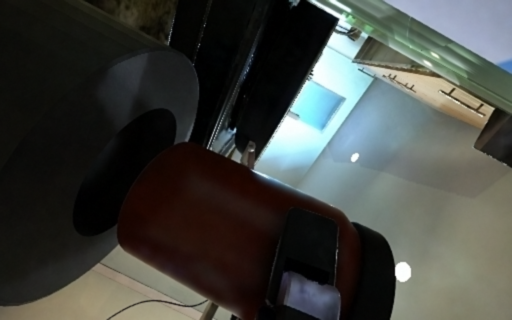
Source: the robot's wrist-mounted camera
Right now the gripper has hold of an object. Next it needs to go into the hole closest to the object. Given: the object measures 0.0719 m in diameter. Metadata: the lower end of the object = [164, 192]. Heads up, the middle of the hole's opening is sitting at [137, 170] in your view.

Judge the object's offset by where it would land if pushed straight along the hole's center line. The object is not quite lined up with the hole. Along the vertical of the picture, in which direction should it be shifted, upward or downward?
Upward
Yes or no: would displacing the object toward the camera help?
Yes
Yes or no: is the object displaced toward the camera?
No
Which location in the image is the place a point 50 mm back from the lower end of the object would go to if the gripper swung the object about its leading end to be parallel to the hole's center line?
[236, 229]
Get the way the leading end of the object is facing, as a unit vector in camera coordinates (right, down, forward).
[-0.90, -0.40, 0.15]
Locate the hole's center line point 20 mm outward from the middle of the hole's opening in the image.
[171, 187]
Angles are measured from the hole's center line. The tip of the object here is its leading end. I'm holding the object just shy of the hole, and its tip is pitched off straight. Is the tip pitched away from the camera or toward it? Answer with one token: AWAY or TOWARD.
AWAY
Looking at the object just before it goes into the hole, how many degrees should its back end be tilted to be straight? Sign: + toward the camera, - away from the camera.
-11°
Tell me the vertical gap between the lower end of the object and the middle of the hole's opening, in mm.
13.3 mm
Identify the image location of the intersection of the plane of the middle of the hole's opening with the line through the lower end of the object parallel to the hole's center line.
[144, 183]
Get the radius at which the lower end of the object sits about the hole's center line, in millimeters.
19.8 mm
